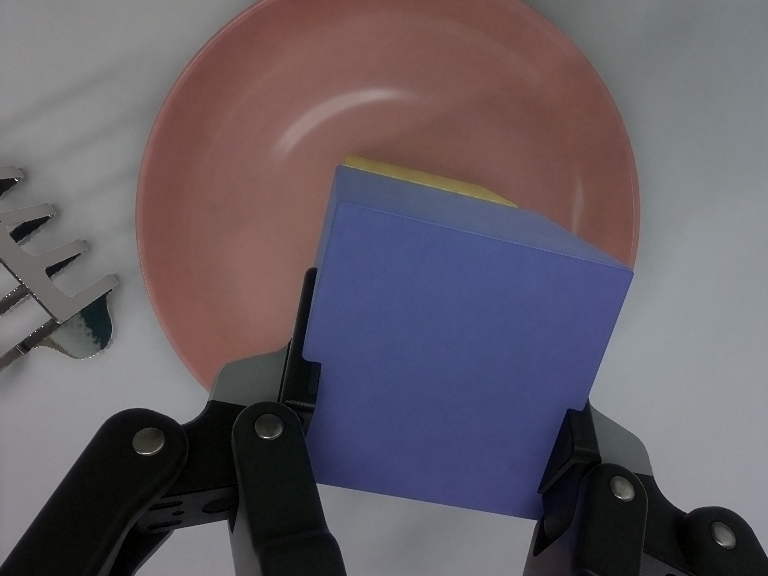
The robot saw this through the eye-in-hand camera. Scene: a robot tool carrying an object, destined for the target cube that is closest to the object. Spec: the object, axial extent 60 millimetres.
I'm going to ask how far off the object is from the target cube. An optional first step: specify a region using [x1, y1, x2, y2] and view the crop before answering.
[160, 0, 590, 430]
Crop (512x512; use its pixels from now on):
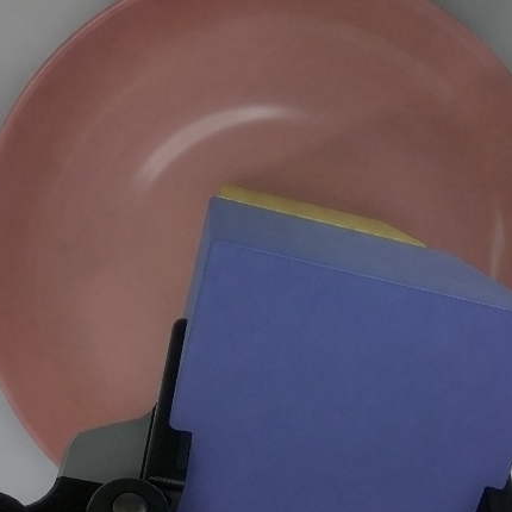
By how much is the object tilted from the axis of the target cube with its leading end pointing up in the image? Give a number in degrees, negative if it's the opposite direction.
2
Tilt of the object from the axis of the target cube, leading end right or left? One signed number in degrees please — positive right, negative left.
-2
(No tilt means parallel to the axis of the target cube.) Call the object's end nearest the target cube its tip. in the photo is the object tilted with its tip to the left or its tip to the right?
left
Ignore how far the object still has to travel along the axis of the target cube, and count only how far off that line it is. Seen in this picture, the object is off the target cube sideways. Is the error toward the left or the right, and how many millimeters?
Toward the left, 1.3 mm
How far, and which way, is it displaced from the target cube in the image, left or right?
1.3 mm left
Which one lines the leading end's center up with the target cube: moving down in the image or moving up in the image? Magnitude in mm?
down, 2.6 mm
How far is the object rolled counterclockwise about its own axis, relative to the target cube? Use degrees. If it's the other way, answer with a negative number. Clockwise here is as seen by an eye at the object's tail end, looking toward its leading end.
-1
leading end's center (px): (302, 342)
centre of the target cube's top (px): (297, 326)
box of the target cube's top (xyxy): [171, 194, 429, 445]
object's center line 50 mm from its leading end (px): (335, 425)
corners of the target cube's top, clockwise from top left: (216, 194), (429, 244), (371, 445), (171, 404)
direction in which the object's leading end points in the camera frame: [-0.07, -0.30, 0.95]
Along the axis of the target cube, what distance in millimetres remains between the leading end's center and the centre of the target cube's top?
Hard to tell from nearly end-on: probably 9 to 31 mm. A side view would settle it.
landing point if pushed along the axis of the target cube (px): (293, 317)
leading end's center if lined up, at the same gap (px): (307, 352)
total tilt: 3°
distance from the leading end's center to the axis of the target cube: 2.9 mm
